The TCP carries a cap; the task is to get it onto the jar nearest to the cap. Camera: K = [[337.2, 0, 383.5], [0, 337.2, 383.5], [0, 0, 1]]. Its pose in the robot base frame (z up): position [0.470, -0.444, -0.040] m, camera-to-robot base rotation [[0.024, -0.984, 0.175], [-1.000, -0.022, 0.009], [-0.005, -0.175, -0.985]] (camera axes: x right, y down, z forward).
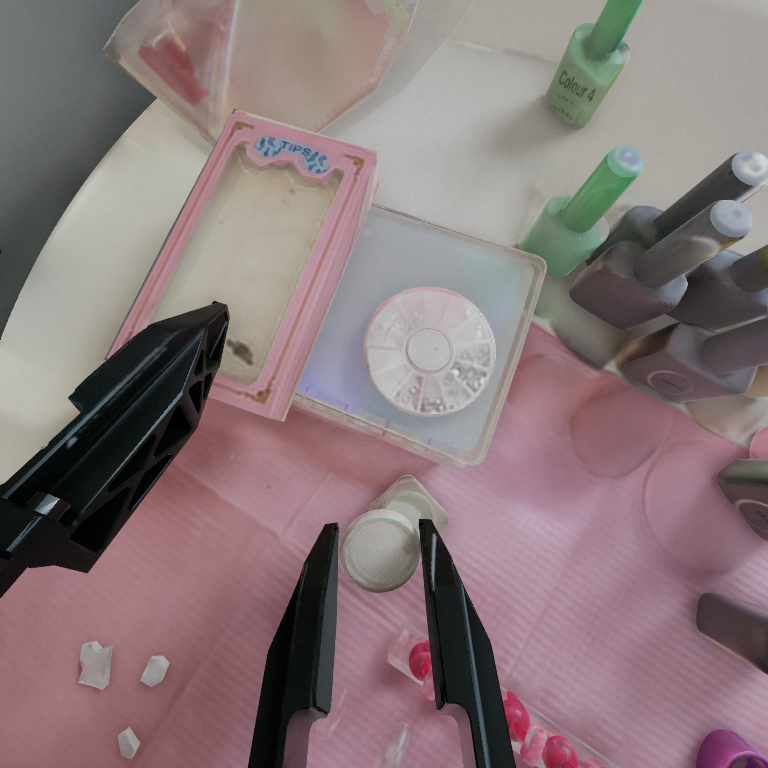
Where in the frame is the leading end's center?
(380, 546)

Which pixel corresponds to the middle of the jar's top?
(407, 520)

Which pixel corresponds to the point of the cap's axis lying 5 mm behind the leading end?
(380, 553)

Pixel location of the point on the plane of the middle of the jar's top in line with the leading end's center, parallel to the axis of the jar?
(381, 534)

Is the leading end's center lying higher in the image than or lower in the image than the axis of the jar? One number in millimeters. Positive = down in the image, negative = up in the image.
+6

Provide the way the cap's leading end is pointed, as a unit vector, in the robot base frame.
[0.18, 0.00, -0.98]

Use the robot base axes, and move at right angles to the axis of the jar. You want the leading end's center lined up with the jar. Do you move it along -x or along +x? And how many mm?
6 mm +x

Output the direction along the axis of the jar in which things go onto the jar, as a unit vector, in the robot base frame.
[0.00, 0.00, -1.00]

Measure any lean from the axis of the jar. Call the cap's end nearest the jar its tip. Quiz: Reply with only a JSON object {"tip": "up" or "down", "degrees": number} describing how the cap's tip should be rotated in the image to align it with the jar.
{"tip": "down", "degrees": 10.4}

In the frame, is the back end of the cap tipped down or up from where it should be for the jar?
down
